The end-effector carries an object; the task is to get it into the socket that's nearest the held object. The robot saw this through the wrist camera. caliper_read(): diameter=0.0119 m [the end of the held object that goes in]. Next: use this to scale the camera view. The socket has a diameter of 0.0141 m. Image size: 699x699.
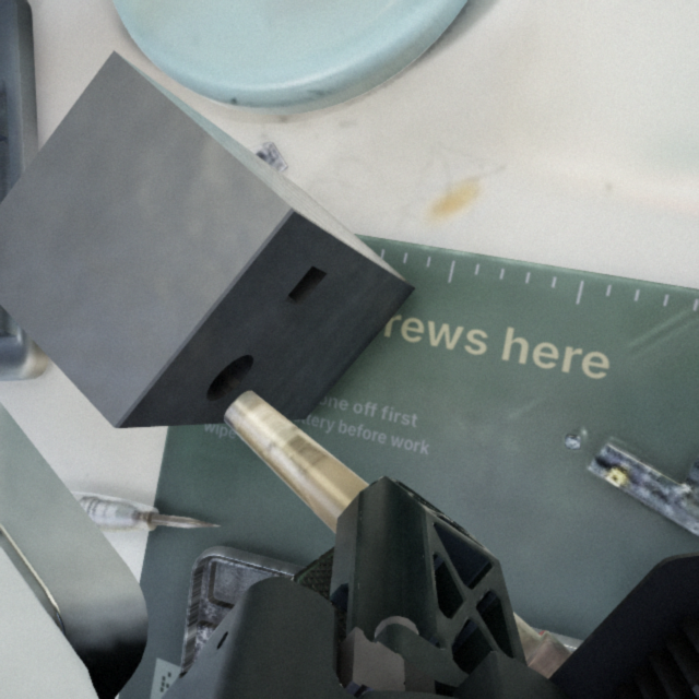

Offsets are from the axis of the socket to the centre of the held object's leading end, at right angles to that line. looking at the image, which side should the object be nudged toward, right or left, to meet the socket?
right
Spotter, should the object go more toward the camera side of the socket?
No
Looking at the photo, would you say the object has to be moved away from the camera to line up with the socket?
Yes
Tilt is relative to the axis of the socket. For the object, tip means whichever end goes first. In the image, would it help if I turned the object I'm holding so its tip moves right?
Yes
